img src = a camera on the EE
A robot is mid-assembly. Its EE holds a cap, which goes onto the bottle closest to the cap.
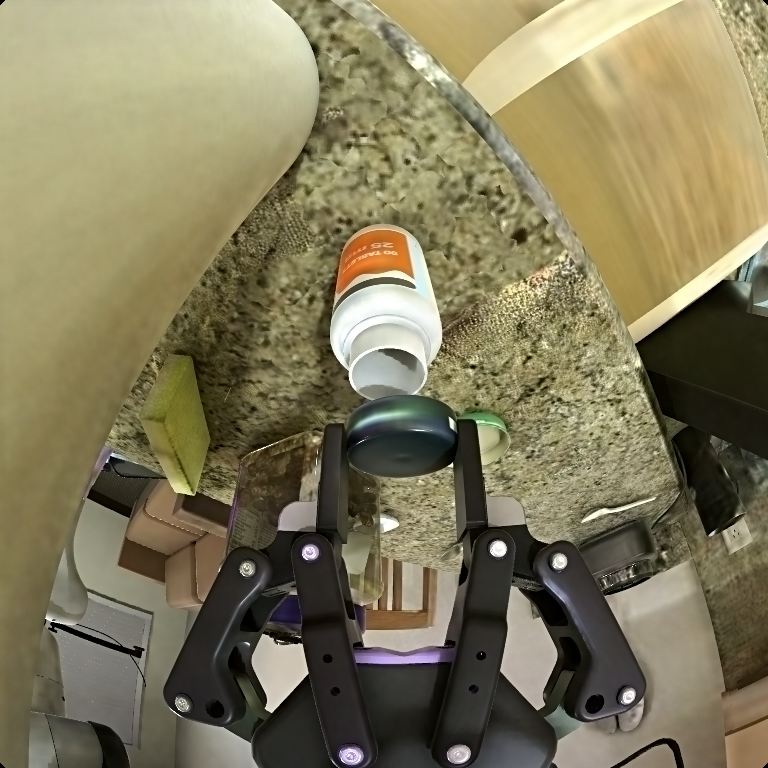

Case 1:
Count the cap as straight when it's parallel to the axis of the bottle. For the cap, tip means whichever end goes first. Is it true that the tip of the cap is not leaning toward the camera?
No
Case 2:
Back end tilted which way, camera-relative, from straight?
Away from the camera.
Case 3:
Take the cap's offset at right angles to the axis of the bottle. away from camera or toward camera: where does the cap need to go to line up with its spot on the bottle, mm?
toward camera, 3.3 mm
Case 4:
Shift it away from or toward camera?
Toward
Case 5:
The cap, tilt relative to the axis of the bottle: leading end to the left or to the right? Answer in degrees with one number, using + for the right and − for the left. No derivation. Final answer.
1
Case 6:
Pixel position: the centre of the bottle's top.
[388, 376]
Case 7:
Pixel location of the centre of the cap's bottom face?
[401, 424]
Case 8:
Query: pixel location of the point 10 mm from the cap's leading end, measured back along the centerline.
[403, 449]
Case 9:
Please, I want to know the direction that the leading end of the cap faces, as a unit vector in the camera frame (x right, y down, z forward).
[-0.02, -0.81, 0.59]
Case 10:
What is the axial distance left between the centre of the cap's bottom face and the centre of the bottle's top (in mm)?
22.4 mm
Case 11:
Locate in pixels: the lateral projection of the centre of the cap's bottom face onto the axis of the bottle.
[390, 419]
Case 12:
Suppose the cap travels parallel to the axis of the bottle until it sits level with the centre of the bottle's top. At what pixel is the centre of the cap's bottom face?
[398, 381]
